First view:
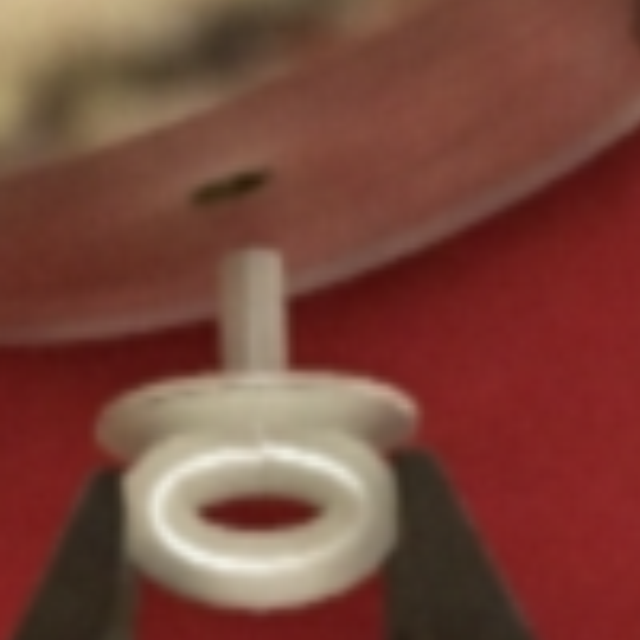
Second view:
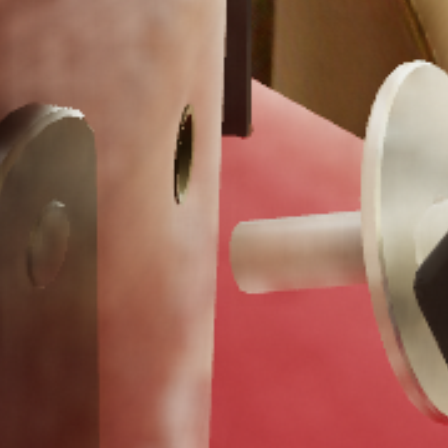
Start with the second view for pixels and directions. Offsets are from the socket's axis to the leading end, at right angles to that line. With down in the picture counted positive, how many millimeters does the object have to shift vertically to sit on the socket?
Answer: -8 mm

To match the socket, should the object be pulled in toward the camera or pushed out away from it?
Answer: Pulled in

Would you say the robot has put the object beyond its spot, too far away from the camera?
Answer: Yes

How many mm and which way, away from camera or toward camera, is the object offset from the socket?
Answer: 2 mm away from the camera.

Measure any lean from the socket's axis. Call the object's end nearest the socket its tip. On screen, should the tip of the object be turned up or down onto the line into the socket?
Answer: up

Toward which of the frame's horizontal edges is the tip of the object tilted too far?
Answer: Toward the bottom edge

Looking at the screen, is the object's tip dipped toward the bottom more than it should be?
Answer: Yes

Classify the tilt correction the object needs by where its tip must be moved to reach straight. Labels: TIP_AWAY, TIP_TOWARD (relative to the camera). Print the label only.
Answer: TIP_TOWARD

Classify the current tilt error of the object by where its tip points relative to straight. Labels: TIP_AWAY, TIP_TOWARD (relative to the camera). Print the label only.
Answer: TIP_AWAY

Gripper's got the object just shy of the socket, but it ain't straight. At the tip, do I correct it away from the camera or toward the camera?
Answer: Toward
